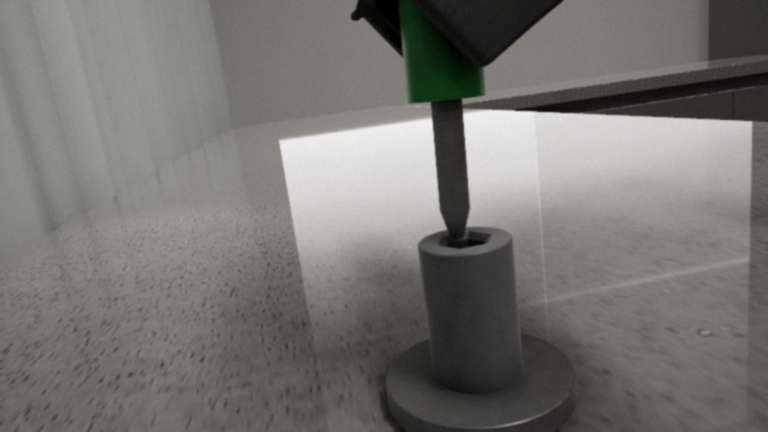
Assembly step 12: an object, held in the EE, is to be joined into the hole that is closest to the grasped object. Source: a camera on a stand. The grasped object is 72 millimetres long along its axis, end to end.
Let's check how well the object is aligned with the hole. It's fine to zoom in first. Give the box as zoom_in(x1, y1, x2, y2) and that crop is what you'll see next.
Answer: zoom_in(370, 130, 540, 300)
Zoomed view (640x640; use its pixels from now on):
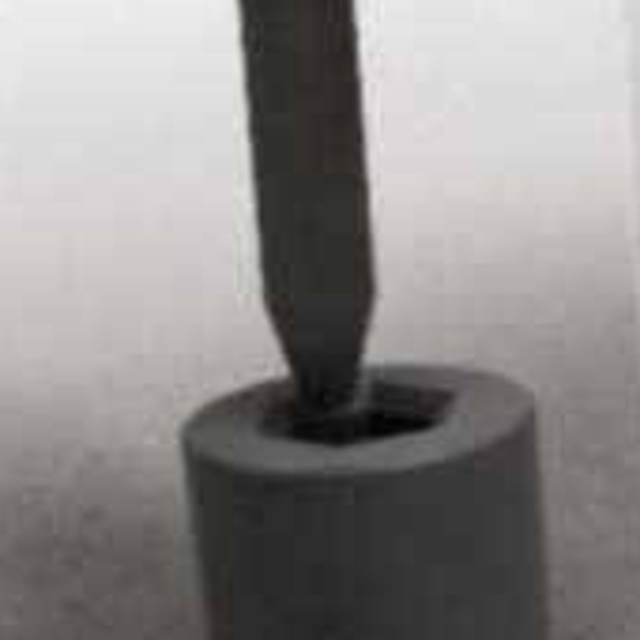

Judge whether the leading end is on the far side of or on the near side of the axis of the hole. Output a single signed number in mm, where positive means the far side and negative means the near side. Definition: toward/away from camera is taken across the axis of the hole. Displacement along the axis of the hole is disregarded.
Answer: 0.8

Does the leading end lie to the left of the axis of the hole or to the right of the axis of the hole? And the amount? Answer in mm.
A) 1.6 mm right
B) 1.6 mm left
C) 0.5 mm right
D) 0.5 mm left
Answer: B

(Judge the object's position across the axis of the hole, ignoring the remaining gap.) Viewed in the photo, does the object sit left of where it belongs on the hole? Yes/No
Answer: Yes

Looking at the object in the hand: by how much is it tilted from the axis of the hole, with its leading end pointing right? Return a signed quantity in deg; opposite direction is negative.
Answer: -1

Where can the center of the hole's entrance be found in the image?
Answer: [354, 412]

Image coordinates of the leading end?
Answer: [328, 405]

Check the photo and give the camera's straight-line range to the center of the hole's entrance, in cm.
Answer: 12.8 cm

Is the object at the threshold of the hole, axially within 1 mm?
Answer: Yes

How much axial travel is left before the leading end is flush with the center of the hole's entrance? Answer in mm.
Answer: 0.4 mm

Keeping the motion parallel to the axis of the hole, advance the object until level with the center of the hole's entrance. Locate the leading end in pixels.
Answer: [328, 411]
